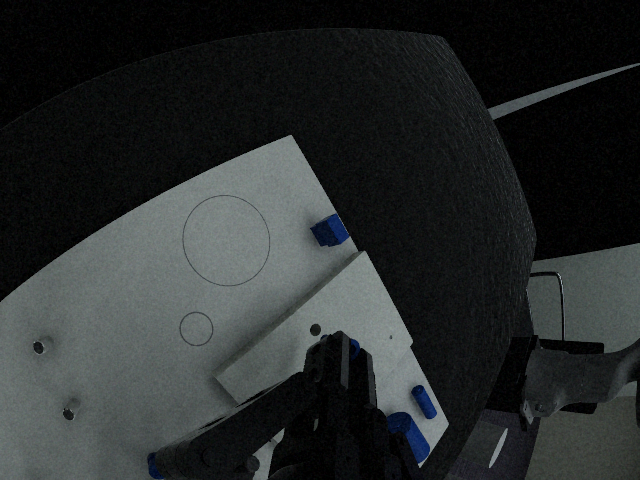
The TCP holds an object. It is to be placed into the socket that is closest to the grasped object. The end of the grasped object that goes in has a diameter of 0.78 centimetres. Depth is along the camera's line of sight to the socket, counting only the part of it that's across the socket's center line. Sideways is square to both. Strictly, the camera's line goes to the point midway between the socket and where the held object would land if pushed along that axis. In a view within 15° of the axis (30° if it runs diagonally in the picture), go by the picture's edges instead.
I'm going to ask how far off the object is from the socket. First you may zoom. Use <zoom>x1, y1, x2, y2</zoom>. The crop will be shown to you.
<zoom>280, 270, 380, 370</zoom>
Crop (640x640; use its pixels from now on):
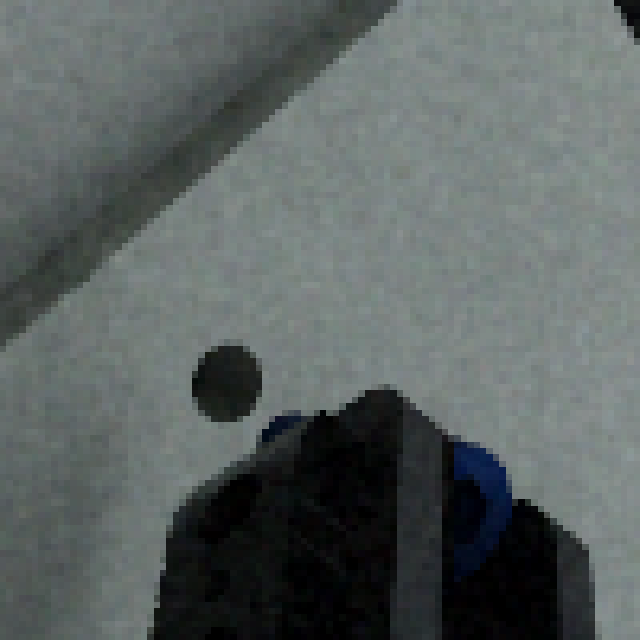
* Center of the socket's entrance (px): [228, 383]
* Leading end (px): [287, 449]
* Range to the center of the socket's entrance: 20.3 cm
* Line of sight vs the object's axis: 34.9 degrees
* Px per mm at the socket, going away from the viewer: 7.6
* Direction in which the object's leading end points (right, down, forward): [-0.52, 0.08, 0.85]
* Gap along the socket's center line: 24.8 mm
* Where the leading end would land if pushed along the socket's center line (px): [155, 419]
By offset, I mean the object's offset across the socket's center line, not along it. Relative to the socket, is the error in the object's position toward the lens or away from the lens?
Toward the lens
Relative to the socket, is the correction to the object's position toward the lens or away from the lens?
Away from the lens
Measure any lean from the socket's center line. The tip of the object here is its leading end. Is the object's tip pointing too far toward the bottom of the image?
No
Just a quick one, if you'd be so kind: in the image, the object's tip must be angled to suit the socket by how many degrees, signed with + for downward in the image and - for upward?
+5.3°
